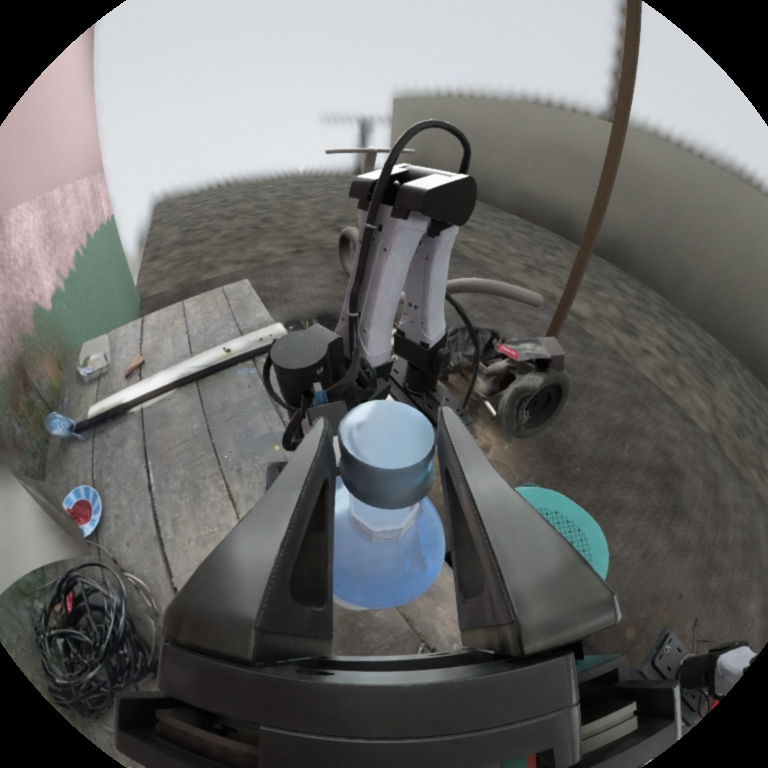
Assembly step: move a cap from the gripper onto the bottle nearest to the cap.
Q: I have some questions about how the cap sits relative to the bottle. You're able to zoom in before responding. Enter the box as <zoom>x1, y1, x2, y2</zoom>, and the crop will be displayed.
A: <zoom>320, 400, 470, 550</zoom>
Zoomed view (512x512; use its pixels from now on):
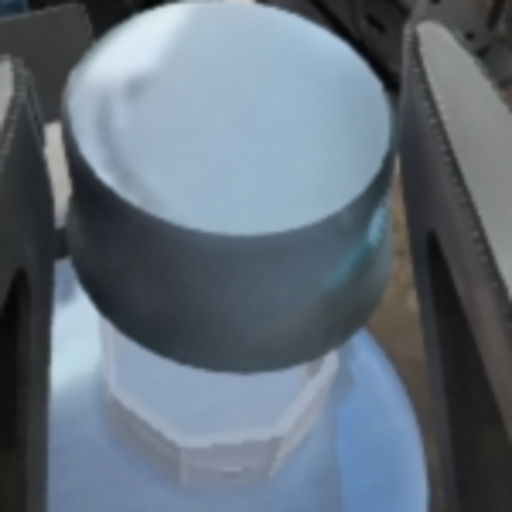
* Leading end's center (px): (229, 234)
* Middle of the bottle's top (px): (219, 335)
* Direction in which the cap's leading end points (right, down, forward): [-0.05, 0.77, 0.64]
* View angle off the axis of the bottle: 24°
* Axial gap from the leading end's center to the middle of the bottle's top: 16 mm
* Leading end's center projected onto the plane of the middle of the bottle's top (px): (221, 301)
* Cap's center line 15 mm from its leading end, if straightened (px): (240, 156)
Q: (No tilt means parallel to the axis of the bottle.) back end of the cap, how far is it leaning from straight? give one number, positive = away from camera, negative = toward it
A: +5°
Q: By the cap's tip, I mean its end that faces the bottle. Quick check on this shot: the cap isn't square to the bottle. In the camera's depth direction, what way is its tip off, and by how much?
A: Toward the camera, 5°
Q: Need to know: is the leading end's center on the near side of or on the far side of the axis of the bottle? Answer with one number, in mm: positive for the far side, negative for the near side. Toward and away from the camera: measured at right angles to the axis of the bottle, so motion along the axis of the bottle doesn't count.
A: 4
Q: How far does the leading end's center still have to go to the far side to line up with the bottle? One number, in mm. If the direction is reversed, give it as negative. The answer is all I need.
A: -4
